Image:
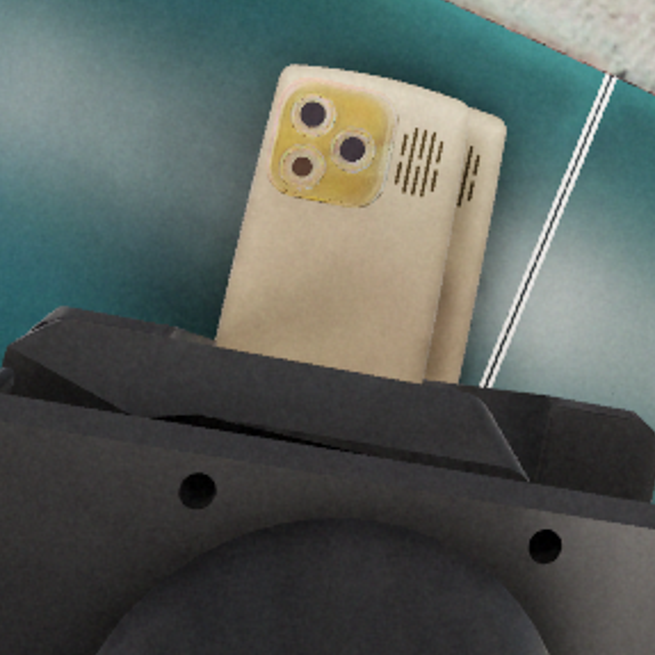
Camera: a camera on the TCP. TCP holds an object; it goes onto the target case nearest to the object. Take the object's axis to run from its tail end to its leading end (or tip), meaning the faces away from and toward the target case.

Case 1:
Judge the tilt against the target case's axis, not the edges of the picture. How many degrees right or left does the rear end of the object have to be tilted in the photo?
4° left.
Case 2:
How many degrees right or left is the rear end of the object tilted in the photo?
4° right.
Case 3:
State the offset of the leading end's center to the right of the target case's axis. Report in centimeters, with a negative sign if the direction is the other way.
-1.14
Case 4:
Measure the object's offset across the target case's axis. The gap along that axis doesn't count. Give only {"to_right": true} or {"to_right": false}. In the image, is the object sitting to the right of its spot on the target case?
{"to_right": false}
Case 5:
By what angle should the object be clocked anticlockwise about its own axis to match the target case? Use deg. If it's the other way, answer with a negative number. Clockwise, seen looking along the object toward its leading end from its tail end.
0
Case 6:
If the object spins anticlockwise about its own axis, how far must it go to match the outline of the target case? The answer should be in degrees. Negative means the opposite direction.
0
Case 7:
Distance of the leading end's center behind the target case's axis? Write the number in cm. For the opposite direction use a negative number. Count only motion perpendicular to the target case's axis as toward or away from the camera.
-0.22
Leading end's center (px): (326, 329)
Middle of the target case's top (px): (369, 335)
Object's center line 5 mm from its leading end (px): (327, 335)
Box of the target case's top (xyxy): [236, 87, 497, 587]
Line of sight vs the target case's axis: 17 degrees
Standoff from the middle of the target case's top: 0.39 cm
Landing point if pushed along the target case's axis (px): (327, 325)
